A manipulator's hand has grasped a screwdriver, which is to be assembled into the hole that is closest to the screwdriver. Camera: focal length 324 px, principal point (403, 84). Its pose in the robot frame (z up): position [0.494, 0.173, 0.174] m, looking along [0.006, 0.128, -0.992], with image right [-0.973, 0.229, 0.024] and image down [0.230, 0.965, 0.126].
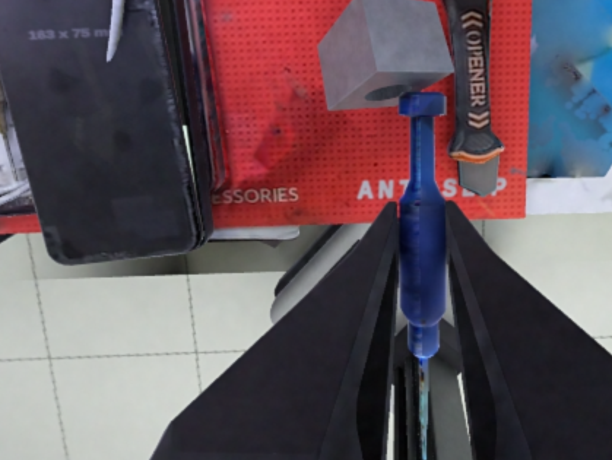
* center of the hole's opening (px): (388, 93)
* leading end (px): (421, 92)
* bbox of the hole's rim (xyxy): [364, 84, 411, 100]
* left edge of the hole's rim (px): (364, 98)
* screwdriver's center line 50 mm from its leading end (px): (422, 241)
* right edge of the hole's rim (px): (411, 87)
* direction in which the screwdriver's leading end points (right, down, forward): [0.00, -1.00, 0.09]
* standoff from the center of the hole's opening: 3.2 mm
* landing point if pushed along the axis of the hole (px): (419, 84)
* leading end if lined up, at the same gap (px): (389, 101)
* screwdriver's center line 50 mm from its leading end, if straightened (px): (460, 246)
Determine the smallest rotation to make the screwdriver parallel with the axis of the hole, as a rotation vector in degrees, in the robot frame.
[10, -5, 12]
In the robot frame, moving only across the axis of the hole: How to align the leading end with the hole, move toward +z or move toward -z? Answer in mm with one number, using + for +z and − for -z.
-1.7
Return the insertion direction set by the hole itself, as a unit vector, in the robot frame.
[0.00, -0.92, -0.40]
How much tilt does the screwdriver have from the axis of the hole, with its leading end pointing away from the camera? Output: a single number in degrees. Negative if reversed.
-11
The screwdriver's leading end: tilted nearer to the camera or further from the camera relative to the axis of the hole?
nearer
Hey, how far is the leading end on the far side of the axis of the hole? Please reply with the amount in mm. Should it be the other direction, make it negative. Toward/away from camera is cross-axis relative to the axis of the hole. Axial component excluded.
-1.9
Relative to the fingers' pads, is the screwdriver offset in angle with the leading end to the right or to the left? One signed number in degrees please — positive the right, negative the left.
2
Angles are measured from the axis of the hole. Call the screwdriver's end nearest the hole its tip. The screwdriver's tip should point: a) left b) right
a
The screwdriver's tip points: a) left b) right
b
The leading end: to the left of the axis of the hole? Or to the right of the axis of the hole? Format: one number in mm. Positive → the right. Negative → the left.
11.7
